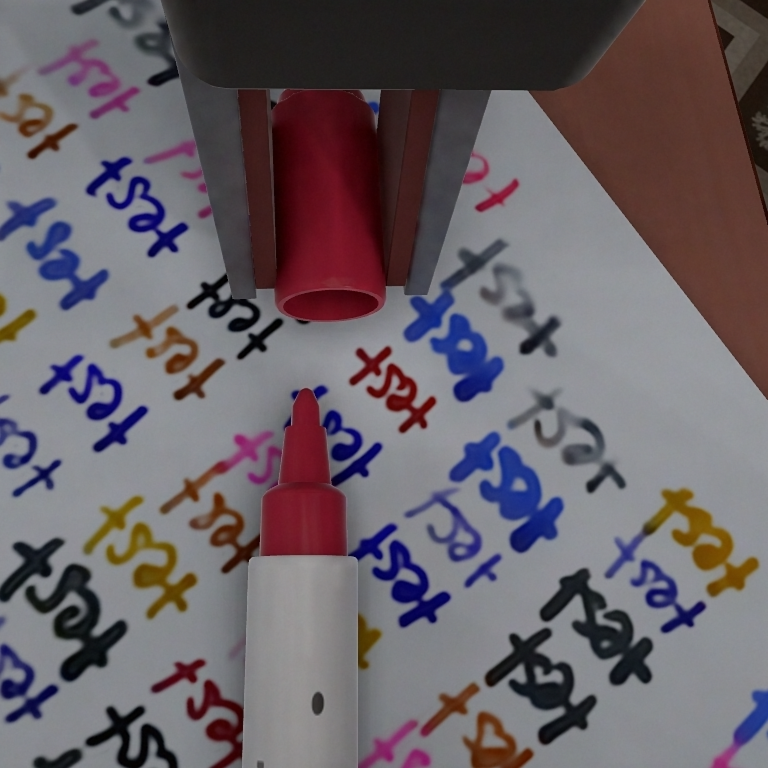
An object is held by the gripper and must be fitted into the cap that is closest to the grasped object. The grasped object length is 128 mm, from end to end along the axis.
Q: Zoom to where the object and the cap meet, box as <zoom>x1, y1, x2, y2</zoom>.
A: <zoom>120, 250, 470, 600</zoom>
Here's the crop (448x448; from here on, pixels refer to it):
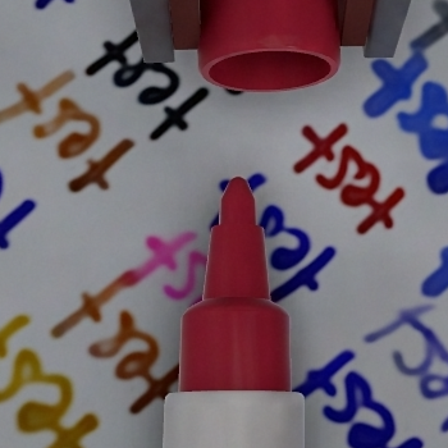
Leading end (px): (238, 174)
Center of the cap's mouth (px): (270, 71)
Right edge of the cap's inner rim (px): (331, 69)
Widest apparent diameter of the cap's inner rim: 122 px
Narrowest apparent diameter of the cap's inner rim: 39 px
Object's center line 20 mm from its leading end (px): (236, 336)
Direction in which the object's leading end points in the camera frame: [-0.01, -0.97, 0.24]
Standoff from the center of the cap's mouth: 9 mm
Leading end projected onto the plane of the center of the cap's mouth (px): (235, 108)
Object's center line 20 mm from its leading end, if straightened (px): (244, 336)

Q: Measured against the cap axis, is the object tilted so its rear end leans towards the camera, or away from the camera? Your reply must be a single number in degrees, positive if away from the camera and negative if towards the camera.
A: -1

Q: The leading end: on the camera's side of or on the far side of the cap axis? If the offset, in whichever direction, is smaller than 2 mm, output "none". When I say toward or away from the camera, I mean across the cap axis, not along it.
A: Far side

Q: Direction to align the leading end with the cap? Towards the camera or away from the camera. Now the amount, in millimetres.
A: 14 mm towards

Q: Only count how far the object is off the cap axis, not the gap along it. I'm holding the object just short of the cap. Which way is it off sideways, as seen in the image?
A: Left.

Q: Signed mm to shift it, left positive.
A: -4 mm

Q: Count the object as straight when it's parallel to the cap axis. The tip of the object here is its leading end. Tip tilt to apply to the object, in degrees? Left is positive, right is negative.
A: +3°
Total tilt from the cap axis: 3°
